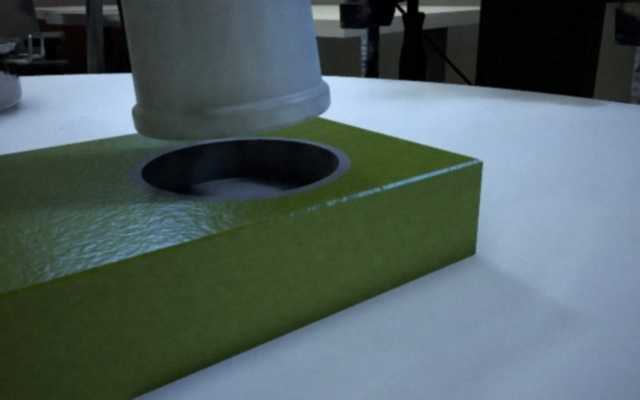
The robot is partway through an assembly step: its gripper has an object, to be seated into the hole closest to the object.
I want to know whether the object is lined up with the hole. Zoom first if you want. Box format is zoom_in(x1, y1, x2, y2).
zoom_in(20, 0, 380, 360)
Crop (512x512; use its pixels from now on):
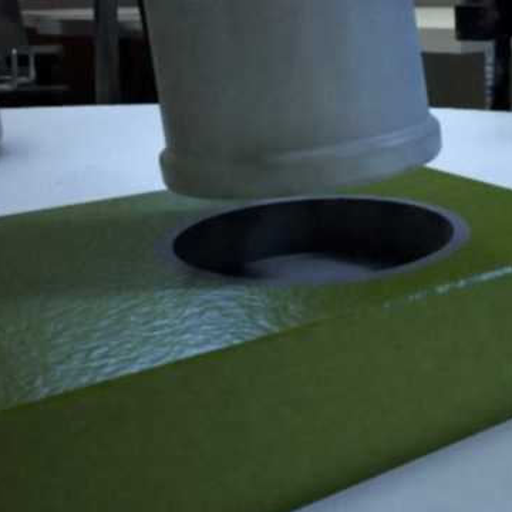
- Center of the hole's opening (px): (315, 232)
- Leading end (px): (306, 166)
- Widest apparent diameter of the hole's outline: 281 px
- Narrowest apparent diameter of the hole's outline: 80 px
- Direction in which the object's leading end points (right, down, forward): [0.10, 0.93, 0.34]
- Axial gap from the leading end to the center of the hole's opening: 11.4 mm
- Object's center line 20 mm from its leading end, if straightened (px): (297, 41)
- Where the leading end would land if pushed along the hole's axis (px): (310, 232)
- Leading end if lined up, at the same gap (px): (311, 166)

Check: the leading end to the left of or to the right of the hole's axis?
Left

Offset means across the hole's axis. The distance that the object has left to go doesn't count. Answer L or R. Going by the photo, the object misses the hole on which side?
L

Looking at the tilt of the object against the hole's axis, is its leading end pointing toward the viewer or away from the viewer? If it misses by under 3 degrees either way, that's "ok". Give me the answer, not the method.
ok

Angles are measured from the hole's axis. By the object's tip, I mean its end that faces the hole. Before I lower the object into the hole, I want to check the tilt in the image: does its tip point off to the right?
Yes

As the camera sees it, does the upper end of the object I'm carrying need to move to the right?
Yes
